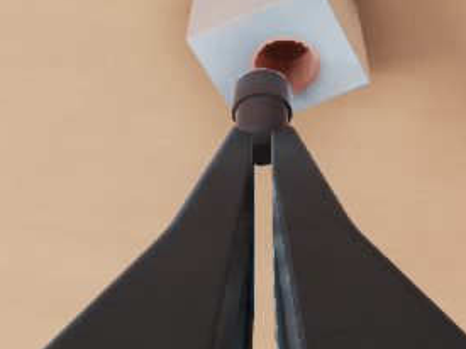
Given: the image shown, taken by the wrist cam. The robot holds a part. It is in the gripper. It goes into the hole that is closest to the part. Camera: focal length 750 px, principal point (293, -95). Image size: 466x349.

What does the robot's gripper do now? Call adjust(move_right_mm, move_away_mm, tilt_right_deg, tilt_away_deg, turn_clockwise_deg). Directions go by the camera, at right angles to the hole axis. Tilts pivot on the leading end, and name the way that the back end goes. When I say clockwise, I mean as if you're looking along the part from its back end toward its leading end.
adjust(3.6, -0.8, -1, -10, 0)
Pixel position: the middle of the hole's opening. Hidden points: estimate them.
(284, 65)
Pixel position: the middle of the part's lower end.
(262, 85)
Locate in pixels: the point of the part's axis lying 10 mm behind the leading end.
(262, 137)
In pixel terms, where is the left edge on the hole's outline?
(254, 65)
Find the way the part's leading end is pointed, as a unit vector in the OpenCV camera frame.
[-0.03, -0.55, 0.84]
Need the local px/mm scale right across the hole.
6.2
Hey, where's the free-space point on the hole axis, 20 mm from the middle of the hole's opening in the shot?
(286, 153)
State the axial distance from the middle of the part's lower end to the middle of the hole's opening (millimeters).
4.2 mm
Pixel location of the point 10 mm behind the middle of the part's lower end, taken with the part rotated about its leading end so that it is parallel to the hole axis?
(261, 129)
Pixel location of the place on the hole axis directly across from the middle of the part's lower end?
(285, 81)
